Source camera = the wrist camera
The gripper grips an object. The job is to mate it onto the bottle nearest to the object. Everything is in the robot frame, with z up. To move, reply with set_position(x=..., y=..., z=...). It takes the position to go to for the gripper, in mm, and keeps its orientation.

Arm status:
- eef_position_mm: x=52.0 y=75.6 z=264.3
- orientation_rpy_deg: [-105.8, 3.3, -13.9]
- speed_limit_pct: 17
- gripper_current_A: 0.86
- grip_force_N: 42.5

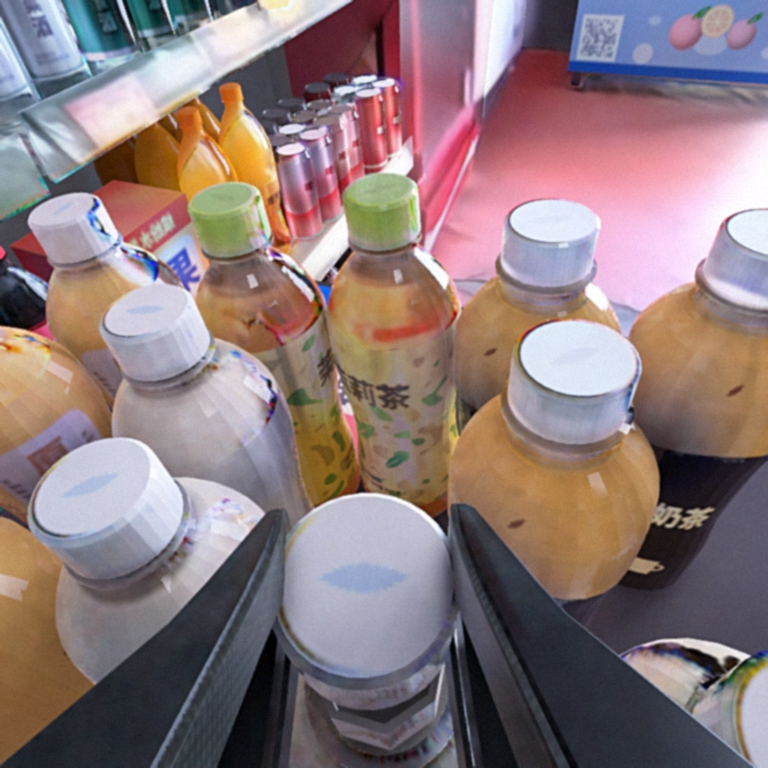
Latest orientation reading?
[-105.8, 3.3, -13.9]
